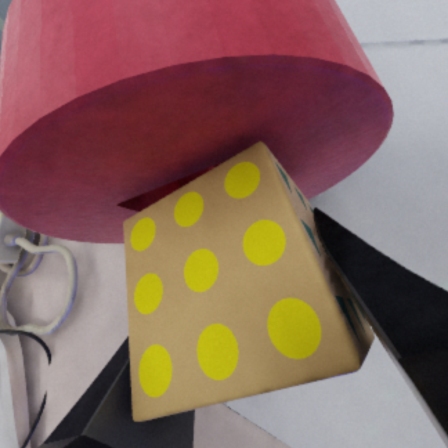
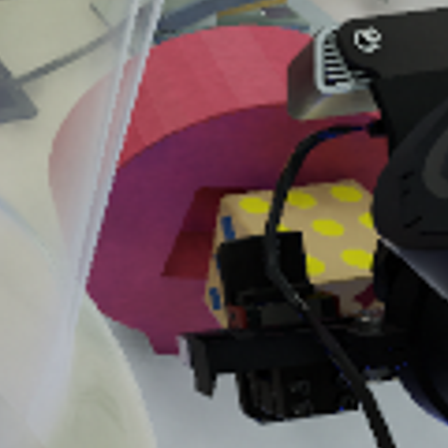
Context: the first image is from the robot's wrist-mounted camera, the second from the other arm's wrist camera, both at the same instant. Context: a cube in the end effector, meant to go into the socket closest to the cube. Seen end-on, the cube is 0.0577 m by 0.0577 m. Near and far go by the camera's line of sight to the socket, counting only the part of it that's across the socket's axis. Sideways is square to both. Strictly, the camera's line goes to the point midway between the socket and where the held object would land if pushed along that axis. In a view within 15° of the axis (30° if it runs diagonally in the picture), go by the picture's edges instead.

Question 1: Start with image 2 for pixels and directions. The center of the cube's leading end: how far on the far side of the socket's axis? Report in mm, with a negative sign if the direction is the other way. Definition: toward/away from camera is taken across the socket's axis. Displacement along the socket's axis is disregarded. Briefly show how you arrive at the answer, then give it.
Image 2: leading end at (275, 241), socket at (243, 236)
Image 1: leading end at (227, 209), socket at (212, 197)
Let g be the gap along the axis, d the offset away from image 2's camera, and s the offset to the right in image 2
s ≈ 11.0 mm
In image 2 it looks 6.7 mm out along the axis: 0.78 g + 0.62 d - 0.01 s = 6.7
In image 1 it looks 4.9 mm across the axis (right is positive): 0.82 d + 0.57 s = 4.9
Solving: g = 10.1 mm, d = -1.7 mm
Answer: -1.7

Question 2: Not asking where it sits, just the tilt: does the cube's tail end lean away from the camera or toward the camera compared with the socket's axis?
Toward

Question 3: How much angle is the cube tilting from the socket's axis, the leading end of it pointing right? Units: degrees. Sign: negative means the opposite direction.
-10

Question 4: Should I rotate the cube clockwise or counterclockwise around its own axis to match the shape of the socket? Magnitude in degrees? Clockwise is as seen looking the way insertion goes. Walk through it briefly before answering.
Across its leading end, its midline runs from (210, 249) to (340, 233)
Matched to the socket, that would run from (212, 243) to (338, 239)
So it's rolled about 7° counterclockwise
Answer: 7 deg clockwise

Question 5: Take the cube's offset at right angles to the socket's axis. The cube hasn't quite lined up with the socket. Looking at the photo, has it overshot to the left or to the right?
It has overshot to the right.

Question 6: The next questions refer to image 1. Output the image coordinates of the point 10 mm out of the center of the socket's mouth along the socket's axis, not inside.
(216, 218)

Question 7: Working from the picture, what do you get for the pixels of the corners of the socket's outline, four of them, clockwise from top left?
(114, 205), (255, 148), (283, 192), (187, 225)

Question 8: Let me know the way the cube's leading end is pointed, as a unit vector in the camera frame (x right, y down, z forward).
[-0.24, -0.82, 0.52]

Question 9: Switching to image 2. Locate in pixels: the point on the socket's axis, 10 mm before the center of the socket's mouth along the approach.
(251, 253)

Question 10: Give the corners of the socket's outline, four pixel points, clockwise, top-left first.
(197, 186), (334, 190), (284, 281), (159, 277)

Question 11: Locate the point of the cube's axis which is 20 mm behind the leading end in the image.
(301, 270)

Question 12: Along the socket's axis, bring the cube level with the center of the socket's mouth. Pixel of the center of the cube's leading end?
(267, 224)

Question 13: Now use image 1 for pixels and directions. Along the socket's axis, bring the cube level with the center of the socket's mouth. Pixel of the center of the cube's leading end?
(221, 187)
